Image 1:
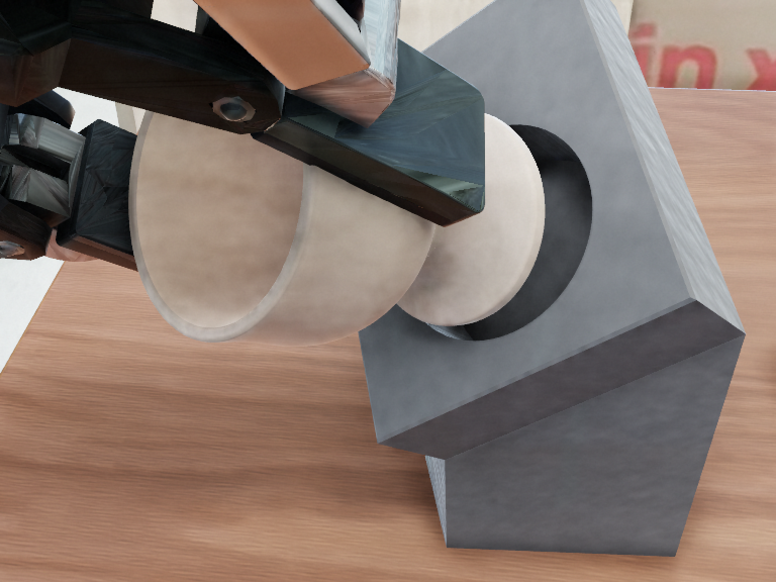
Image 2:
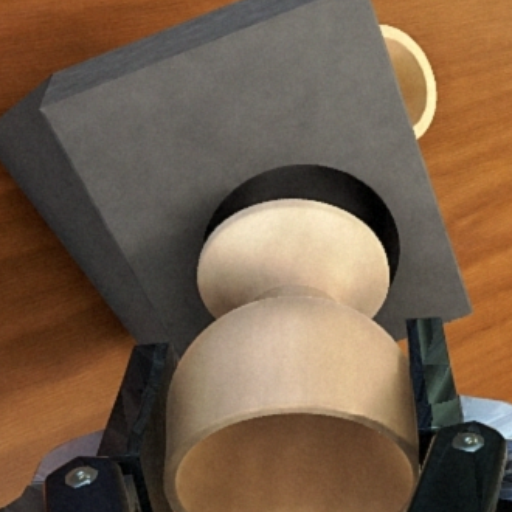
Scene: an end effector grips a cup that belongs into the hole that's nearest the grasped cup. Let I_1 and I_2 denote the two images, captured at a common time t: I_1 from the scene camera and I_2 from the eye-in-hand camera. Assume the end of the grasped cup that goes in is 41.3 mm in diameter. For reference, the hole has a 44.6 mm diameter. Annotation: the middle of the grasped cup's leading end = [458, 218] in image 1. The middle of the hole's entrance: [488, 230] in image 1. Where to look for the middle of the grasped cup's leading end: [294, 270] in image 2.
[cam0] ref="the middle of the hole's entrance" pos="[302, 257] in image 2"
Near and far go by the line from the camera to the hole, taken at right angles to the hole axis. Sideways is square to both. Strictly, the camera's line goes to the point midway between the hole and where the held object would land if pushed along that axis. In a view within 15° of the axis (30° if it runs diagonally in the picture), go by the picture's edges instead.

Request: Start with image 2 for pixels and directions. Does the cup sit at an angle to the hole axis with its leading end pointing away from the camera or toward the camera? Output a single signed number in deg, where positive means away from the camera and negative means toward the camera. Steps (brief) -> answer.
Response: Leading end at [294, 270]
50 mm back along its center line: [296, 455]
If it were straight, that would be at [319, 405]
The difference has a component of 49.4 px away from the camera
At about 4.38 px/mm, that's 49.4 / 4.38 = 11.3 mm
Its back end leans asin(11.3 / 50) = 13° that way, so its leading end points toward the camera
Answer: -13
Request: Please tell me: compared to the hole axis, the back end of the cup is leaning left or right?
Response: left
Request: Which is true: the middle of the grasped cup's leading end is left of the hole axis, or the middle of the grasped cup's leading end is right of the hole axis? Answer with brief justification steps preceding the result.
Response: Leading end at [294, 270], hole at [302, 257]
Gap along the axis ≈ 6.7 mm
Pushed straight in, it lands at [291, 256]
Its miss has a component of 10.6 px left
Scale that way ≈ 4.45 px/mm
Offset = 10.6 / 4.45 = 2.4 mm
Answer: left
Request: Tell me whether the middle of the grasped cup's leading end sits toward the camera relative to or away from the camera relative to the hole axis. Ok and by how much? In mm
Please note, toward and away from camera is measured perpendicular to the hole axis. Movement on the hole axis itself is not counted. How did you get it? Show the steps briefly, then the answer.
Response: Image 2: leading end at [294, 270], hole at [302, 257]
Image 1: leading end at [458, 218], hole at [488, 230]
Let g be the gap along the axis, d the offset away from image 2's camera, and s the offset to the right in image 2
s ≈ -2.4 mm
In image 2 it looks 2.5 mm out along the axis: 0.47 g + 0.88 d + 0.01 s = 2.5
In image 1 it looks 6.1 mm out along the axis: 0.64 g - 0.51 d - 0.58 s = 6.1
Solving: g = 6.8 mm, d = -0.7 mm
Answer: 0.7 mm toward
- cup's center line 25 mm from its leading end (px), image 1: [366, 206]
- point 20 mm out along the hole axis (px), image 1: [427, 194]
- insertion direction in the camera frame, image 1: [0.63, 0.27, 0.73]
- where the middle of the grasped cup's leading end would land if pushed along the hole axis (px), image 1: [478, 230]
